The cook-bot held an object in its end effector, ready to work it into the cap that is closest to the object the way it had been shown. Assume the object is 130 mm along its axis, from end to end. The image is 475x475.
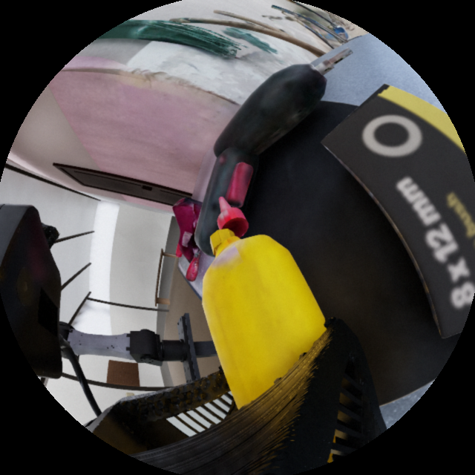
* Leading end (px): (221, 237)
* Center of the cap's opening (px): (234, 229)
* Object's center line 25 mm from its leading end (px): (234, 273)
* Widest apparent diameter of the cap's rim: 26 px
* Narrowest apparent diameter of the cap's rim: 17 px
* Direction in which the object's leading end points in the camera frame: [-0.32, -0.75, 0.58]
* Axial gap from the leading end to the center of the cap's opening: 7.4 mm
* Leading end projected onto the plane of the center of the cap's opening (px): (218, 229)
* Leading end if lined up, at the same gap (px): (238, 237)
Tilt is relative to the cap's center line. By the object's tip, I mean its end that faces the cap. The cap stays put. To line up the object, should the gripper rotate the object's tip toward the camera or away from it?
Rotate the tip 4.2° away from the camera.
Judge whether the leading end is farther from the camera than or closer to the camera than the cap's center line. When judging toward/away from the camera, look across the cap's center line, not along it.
Closer
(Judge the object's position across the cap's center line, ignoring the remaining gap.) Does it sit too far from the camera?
No.
